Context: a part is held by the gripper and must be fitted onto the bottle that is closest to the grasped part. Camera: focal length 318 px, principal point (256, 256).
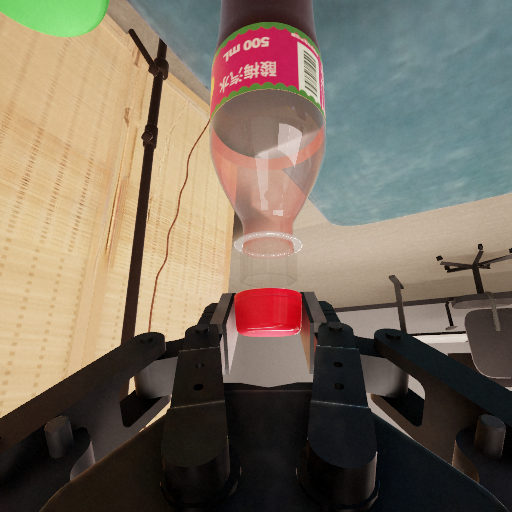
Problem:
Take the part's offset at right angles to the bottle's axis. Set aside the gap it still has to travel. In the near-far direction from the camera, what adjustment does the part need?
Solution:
Move it nearer the camera.
